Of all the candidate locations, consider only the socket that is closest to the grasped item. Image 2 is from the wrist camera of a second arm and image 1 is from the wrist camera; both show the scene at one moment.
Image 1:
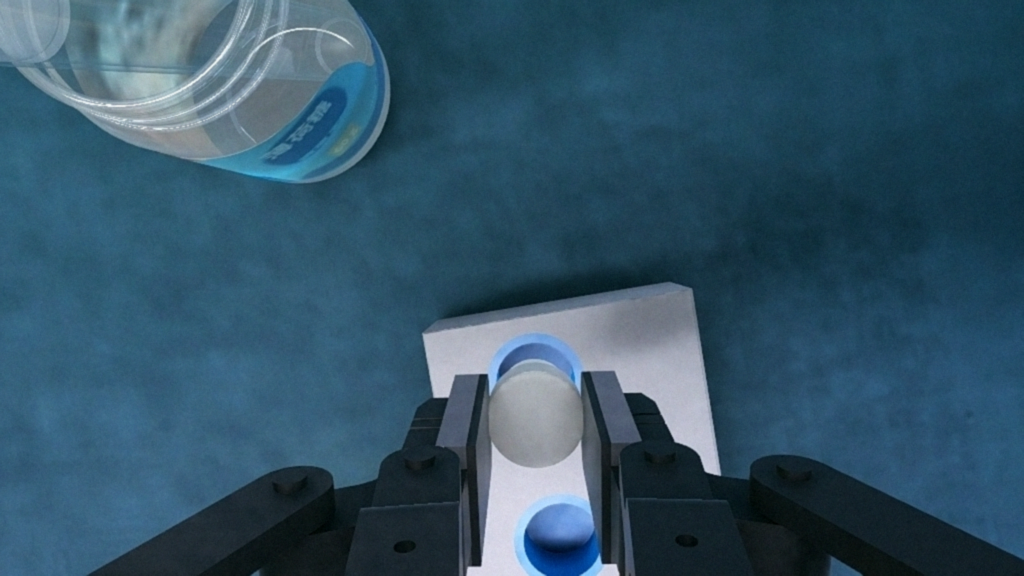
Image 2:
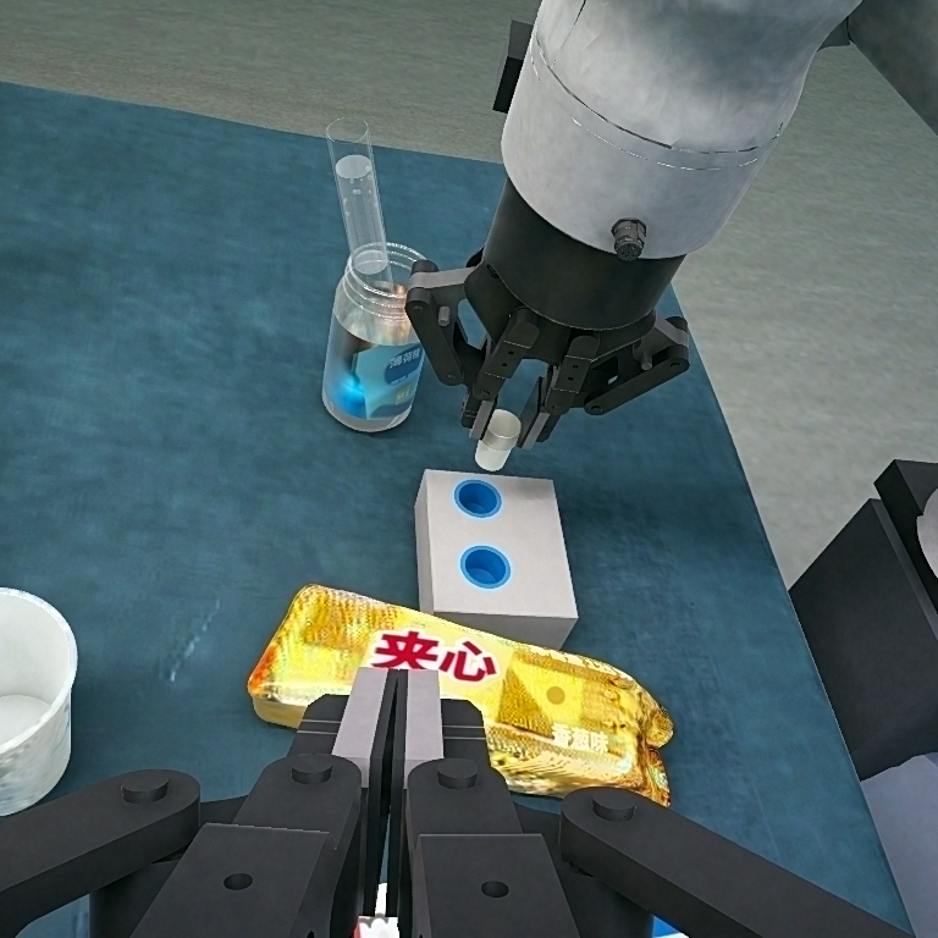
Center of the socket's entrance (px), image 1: (535, 382)
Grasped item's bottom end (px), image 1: (534, 391)
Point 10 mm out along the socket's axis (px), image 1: (536, 388)
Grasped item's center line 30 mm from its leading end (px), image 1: (535, 420)
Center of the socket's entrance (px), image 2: (477, 498)
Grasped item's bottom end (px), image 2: (489, 460)
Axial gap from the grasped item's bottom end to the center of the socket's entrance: 29.6 mm
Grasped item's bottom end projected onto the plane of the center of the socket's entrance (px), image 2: (477, 493)
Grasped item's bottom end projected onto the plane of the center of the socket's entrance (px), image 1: (533, 370)
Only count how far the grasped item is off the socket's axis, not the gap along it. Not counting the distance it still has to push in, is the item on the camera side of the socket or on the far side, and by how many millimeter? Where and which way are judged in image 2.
On the far side, 3.1 mm.
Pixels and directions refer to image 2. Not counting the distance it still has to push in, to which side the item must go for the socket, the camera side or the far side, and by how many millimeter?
To the camera side, 3.1 mm.
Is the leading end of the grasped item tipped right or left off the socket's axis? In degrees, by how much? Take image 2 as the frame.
Left, 0.2°
